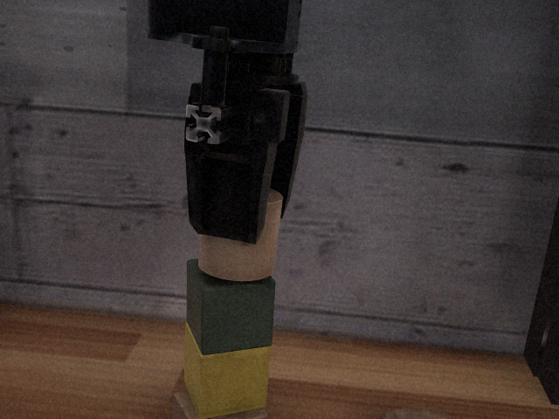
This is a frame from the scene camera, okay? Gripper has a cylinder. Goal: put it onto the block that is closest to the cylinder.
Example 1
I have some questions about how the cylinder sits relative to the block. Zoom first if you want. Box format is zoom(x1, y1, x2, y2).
zoom(130, 200, 330, 400)
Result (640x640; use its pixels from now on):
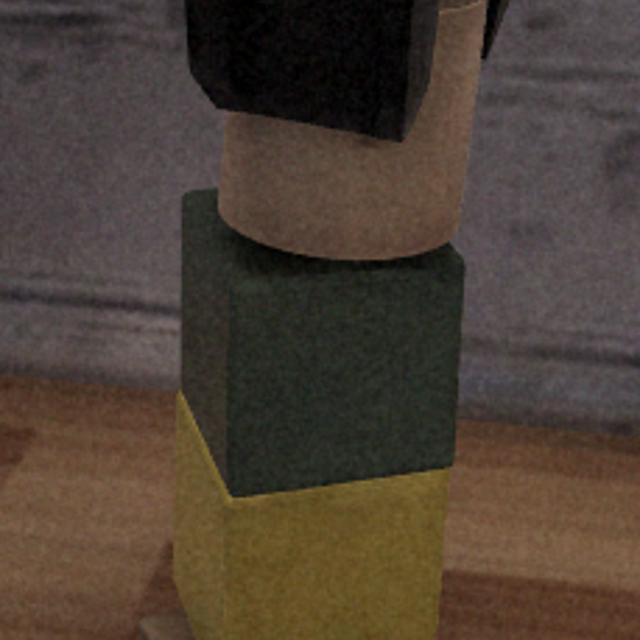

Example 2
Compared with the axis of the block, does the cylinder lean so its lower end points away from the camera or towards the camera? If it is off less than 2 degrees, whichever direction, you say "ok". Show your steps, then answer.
Lower end at [339, 212]
10 mm back along its center line: [347, 131]
If it were straight, that would be at [343, 132]
The difference has a component of 2.0 px away from the camera
At about 3.34 px/mm, that's 2.0 / 3.34 = 0.6 mm
Its tail end leans asin(0.6 / 10) = 3° that way, so its lower end points towards the camera
Answer: Towards

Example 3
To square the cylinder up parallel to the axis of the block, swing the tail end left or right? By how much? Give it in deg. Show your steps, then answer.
Lower end at [339, 212]
10 mm back along its center line: [347, 131]
If it were straight, that would be at [343, 132]
The difference has a component of 3.8 px right
At about 8.75 px/mm, that's 3.8 / 8.75 = 0.4 mm
Its tail end leans asin(0.4 / 10) = 2° that way, so its lower end points left
Answer: Left, 2 degrees

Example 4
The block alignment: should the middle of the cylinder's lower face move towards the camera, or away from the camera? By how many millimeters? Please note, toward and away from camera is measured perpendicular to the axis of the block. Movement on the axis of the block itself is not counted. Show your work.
Lower end at [339, 212], block at [320, 221]
Gap along the axis ≈ 3.6 mm
Pushed straight on, it lands at [338, 240]
Its miss has a component of 18.3 px towards the camera
Scale that way ≈ 3.64 px/mm
Offset = 18.3 / 3.64 = 5.0 mm
Answer: Away, 5.0 mm

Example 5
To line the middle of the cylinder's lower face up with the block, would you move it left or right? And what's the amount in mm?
Left, 2.2 mm
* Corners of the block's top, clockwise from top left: [179, 186], [398, 168], [469, 258], [230, 282]
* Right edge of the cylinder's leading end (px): [461, 222]
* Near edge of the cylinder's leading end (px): [338, 259]
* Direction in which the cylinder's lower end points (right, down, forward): [-0.11, 0.96, 0.27]
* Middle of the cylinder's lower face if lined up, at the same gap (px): [321, 193]
